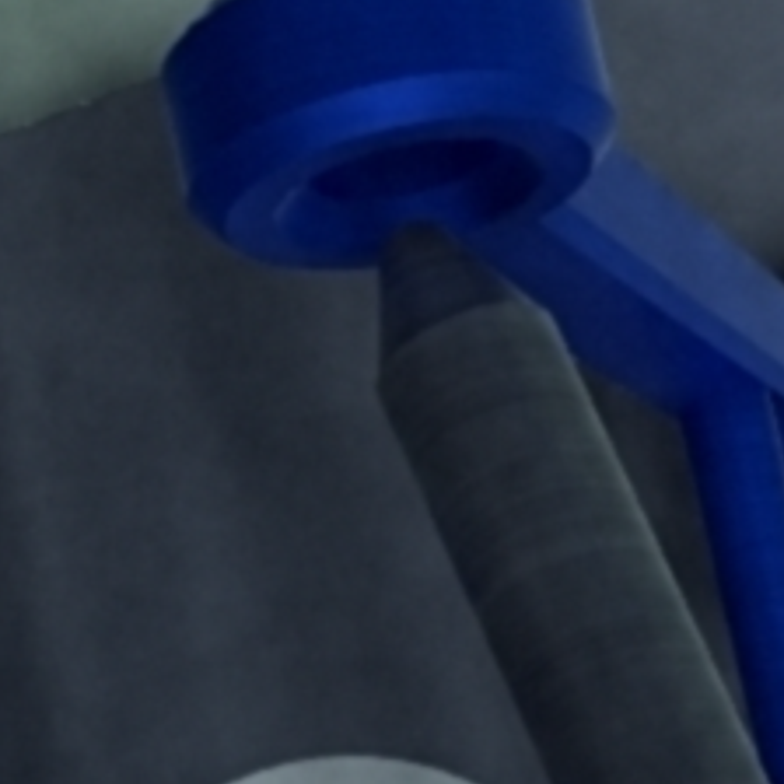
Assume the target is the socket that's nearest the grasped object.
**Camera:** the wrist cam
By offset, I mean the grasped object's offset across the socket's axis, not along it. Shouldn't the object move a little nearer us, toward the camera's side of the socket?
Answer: No
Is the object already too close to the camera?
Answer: Yes
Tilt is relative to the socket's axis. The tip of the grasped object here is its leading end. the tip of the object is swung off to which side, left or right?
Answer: left
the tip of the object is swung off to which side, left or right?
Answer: left
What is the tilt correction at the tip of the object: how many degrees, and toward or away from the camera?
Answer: 10° toward the camera
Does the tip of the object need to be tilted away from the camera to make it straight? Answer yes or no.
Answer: no
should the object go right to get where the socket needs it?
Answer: yes
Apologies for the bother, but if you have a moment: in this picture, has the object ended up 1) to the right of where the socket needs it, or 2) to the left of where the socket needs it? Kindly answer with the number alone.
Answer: 2
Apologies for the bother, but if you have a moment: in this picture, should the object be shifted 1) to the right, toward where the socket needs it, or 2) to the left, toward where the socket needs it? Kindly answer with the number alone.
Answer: 1
